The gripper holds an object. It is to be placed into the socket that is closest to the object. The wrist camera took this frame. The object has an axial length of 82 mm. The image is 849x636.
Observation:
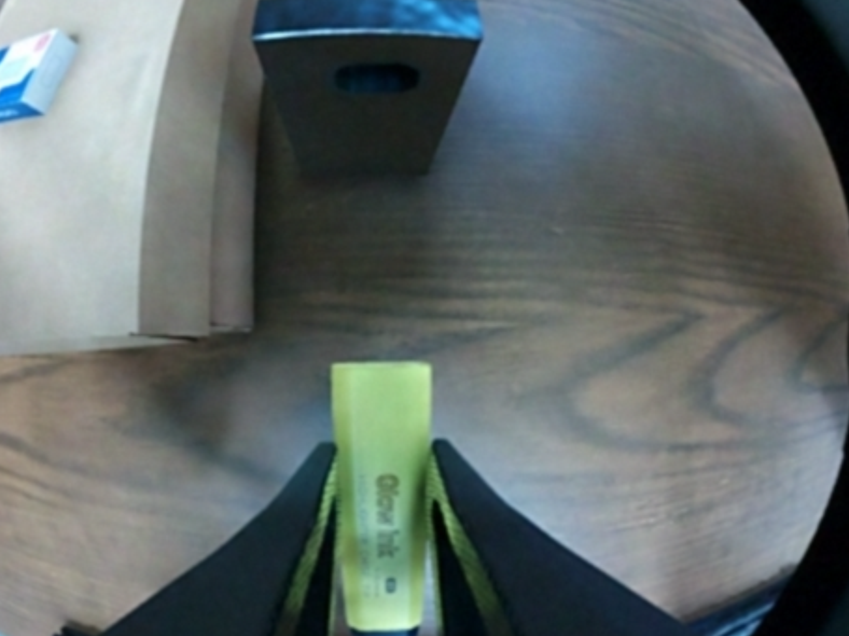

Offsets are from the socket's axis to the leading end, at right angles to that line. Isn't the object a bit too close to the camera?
Yes
